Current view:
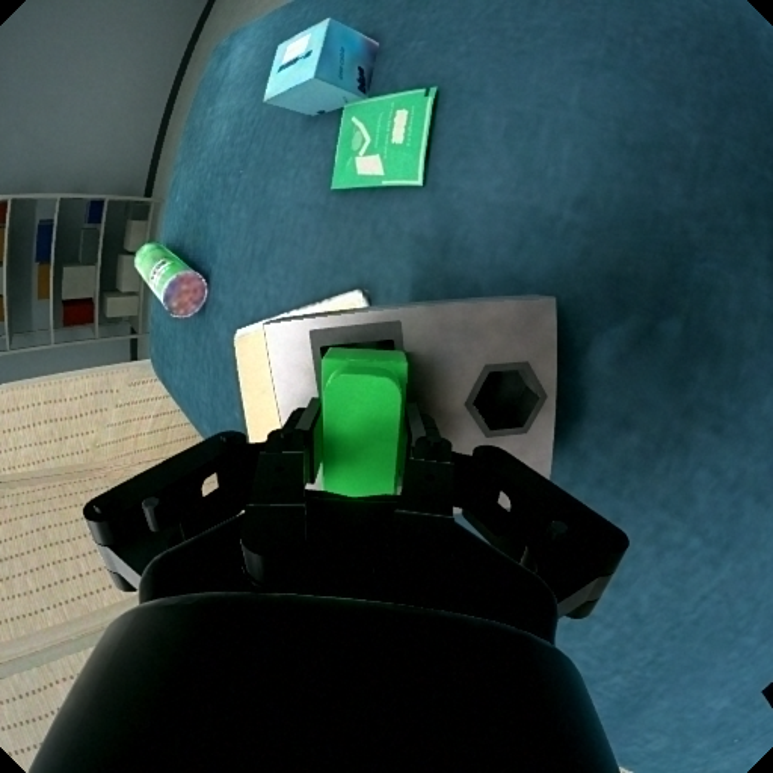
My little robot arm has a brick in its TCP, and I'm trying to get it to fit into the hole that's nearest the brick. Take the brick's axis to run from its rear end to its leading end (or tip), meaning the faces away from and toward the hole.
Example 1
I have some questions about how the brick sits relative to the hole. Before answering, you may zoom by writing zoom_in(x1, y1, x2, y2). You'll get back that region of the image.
zoom_in(250, 260, 490, 500)
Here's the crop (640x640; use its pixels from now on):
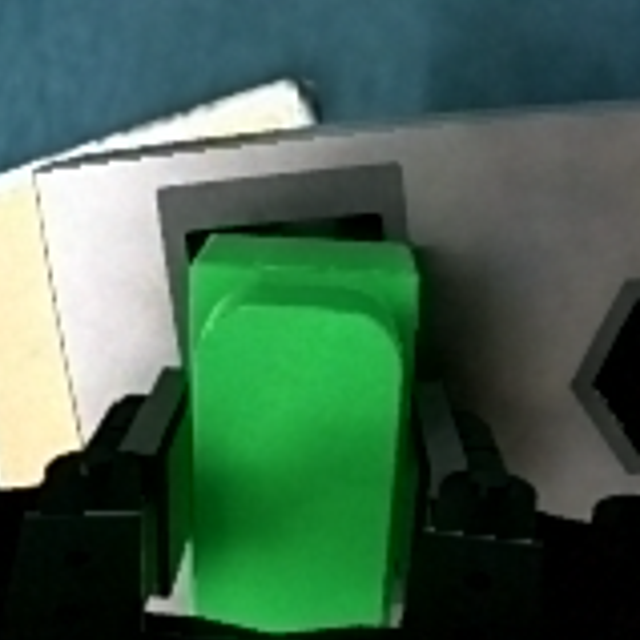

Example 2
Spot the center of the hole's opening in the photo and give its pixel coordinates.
(304, 407)

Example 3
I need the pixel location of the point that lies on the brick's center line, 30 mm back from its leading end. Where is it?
(293, 502)

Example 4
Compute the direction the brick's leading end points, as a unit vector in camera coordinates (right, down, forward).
[-0.03, -0.28, 0.96]

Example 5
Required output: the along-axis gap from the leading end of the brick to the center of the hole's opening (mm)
3.2 mm

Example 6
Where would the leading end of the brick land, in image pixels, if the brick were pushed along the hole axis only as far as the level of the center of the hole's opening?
(302, 417)

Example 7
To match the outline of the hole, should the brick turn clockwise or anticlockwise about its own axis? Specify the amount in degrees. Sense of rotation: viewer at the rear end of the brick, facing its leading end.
Anticlockwise, 9 deg

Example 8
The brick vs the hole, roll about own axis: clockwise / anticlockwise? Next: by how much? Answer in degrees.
Clockwise, 9 deg

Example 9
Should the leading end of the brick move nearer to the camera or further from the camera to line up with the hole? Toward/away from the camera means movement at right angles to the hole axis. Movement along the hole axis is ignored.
Nearer

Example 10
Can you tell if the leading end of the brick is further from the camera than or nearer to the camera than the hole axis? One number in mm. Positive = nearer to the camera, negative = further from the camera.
-1.8

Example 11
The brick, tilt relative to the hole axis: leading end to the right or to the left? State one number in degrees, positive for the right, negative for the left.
-4
